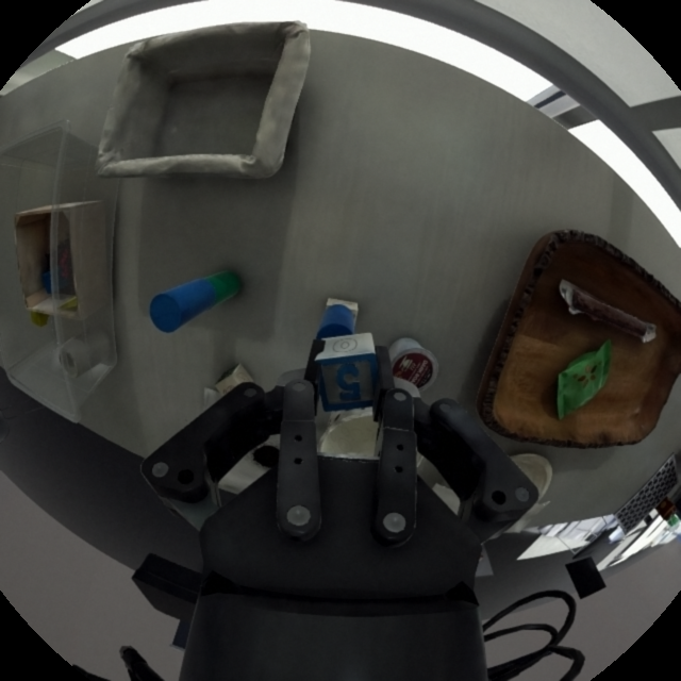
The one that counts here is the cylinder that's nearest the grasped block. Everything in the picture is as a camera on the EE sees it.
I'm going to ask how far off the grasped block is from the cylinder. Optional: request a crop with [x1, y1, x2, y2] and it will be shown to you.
[290, 270, 420, 400]
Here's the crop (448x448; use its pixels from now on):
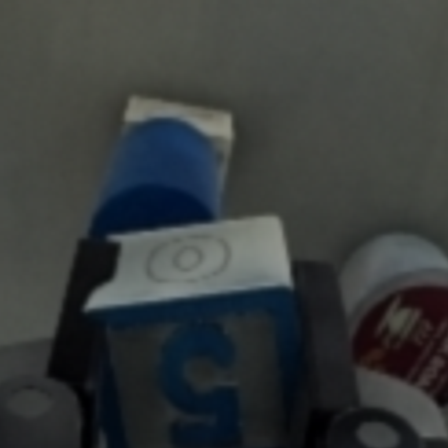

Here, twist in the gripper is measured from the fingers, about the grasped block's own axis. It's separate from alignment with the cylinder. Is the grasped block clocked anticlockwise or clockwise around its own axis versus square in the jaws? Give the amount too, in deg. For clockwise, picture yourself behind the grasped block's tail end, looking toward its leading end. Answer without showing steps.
13° anticlockwise

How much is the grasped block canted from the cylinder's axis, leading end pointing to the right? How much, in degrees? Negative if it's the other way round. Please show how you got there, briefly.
Leading end at (201, 308)
20 mm back along its center line: (201, 364)
If it were straight, that would be at (201, 364)
The difference has a component of 0.3 px to the left
At about 6.71 px/mm, that's 0.3 / 6.71 = 0.0 mm
Its tail end leans asin(0.0 / 20) = 0° that way
So: 0

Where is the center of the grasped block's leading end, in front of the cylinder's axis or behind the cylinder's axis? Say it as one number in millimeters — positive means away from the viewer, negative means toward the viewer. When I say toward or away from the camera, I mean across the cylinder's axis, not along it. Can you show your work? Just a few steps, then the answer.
Leading end at (201, 308), cylinder at (154, 247)
Gap along the axis ≈ 48.8 mm
Pushed straight on, it lands at (202, 211)
Its miss has a component of 38.3 px toward the viewer
Scale that way ≈ 4.39 px/mm
Offset = 38.3 / 4.39 = 8.7 mm
So: -8.7

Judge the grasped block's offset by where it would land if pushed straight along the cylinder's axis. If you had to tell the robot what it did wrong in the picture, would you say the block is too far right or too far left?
I'd say it's too far right.

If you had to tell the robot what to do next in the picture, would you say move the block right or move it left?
I'd say move it left.
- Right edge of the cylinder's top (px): (222, 251)
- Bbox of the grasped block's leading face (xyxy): [100, 214, 297, 394]
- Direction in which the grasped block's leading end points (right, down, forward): [0.03, -0.36, 0.93]
